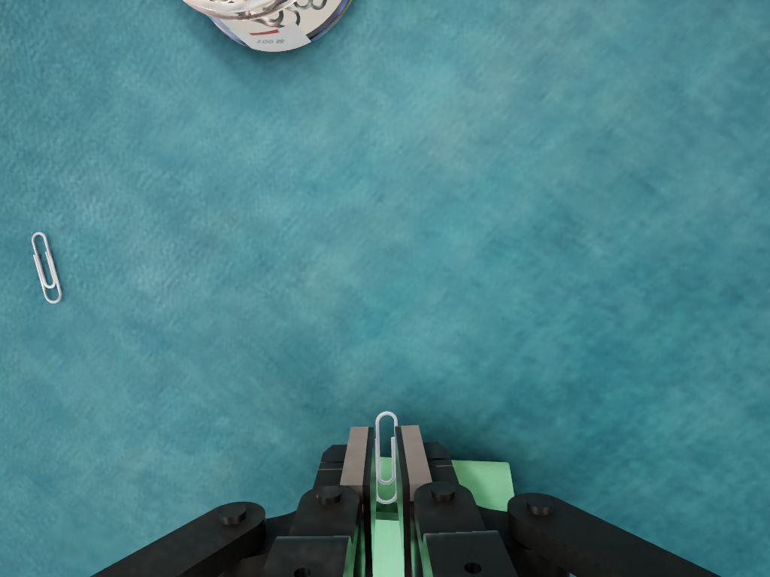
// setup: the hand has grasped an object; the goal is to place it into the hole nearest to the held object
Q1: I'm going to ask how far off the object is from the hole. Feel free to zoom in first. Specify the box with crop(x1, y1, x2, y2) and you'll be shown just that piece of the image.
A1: crop(310, 400, 450, 540)
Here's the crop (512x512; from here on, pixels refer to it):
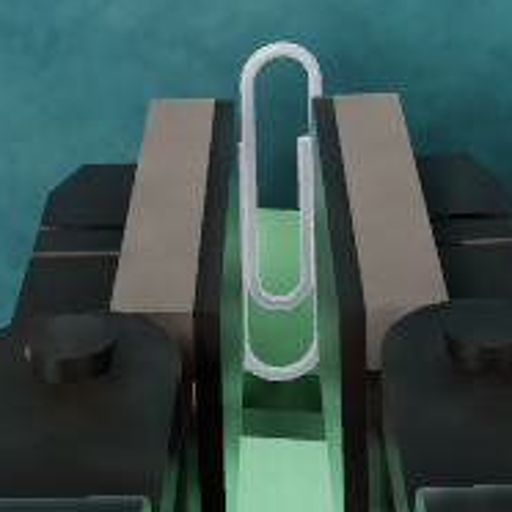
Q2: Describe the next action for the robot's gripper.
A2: Roll the object 17.6° clockwise, as seen from its tail end. Then push it straight in.
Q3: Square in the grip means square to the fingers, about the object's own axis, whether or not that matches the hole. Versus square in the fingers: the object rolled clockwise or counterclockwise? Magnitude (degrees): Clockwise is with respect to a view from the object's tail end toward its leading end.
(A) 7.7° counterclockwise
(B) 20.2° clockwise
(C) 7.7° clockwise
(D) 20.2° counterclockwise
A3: A
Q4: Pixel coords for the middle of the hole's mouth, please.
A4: [285, 391]
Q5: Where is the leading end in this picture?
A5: [283, 379]
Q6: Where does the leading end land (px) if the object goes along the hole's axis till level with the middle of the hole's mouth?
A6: [283, 390]
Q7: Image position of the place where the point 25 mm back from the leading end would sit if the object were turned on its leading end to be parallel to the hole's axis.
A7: [274, 78]
